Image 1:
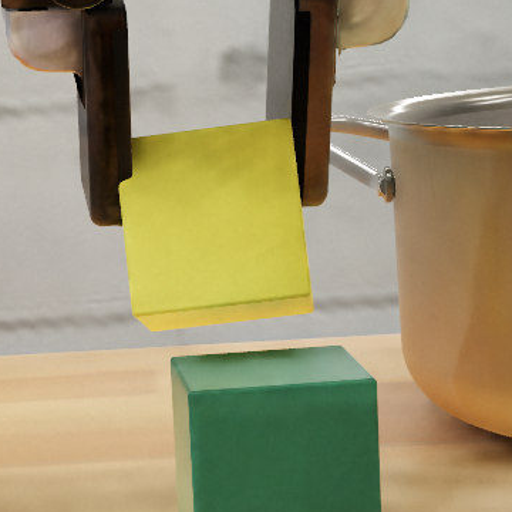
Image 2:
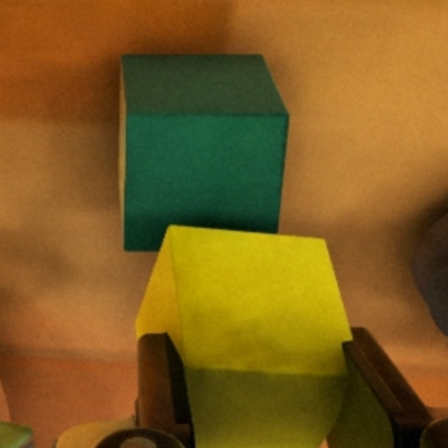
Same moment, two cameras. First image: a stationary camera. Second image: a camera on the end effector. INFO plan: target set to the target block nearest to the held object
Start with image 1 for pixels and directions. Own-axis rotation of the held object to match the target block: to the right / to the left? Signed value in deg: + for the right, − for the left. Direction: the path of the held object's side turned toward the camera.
10

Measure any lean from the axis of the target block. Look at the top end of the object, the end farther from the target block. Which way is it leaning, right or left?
Left

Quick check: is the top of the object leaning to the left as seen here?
Yes.

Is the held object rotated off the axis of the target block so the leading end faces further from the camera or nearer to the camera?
nearer

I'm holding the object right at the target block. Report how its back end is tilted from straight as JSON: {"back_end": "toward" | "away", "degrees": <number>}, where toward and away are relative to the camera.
{"back_end": "away", "degrees": 16}

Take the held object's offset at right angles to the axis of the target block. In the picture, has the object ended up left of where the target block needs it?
Yes

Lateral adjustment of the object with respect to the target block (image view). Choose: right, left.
Right

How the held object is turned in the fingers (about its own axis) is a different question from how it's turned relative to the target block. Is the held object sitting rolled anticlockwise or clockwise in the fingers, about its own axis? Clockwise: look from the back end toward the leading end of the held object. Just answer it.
clockwise

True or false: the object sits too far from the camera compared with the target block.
True
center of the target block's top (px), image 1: [269, 366]
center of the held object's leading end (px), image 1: [226, 315]
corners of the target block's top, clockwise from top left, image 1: [168, 355], [343, 343], [378, 378], [187, 392]
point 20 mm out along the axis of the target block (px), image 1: [263, 242]
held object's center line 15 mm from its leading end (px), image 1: [217, 226]
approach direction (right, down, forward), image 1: [0.06, 0.98, 0.18]
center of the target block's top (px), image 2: [204, 186]
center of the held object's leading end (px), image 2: [226, 281]
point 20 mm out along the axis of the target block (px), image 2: [217, 246]
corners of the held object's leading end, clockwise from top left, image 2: [168, 222], [325, 237], [277, 332], [134, 321]
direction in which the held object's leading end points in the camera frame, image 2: [-0.05, -0.67, 0.74]
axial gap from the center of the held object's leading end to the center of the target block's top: 6 mm
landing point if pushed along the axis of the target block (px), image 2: [222, 263]
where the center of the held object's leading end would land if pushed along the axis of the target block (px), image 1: [228, 349]
